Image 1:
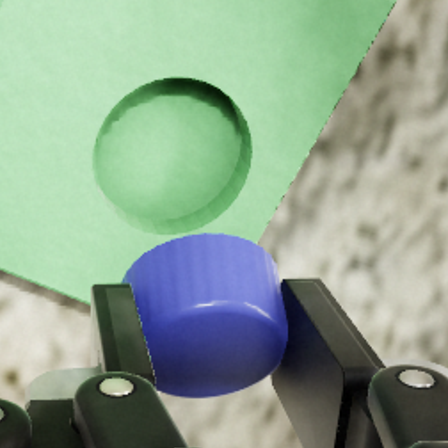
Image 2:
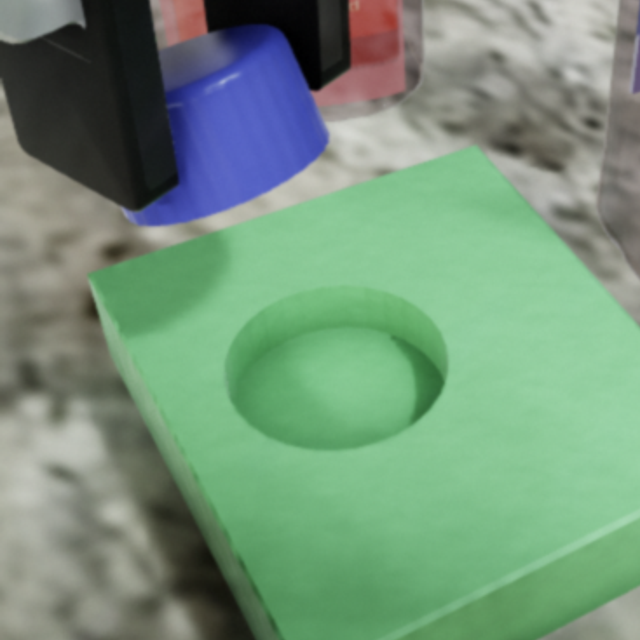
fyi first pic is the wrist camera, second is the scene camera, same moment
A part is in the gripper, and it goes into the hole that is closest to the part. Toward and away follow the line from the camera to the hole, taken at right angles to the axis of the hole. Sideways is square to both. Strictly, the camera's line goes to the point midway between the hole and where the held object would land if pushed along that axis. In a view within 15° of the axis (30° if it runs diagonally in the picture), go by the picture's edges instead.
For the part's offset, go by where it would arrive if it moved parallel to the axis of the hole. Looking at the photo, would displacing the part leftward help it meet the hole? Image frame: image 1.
No
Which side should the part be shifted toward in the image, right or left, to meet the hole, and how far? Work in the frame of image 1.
Right, 7.7 mm
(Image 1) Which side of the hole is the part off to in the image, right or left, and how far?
Left, 7.7 mm
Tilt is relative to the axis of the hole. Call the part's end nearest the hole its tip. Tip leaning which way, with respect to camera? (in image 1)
Toward the camera.
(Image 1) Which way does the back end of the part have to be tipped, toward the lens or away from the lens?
Toward the lens
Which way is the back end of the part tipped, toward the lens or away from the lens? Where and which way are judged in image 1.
Away from the lens
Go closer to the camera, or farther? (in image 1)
Closer.
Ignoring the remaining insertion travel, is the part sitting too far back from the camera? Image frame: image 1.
Yes.
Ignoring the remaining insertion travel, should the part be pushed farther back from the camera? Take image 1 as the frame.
No.
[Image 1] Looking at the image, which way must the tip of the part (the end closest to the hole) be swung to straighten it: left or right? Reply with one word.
left
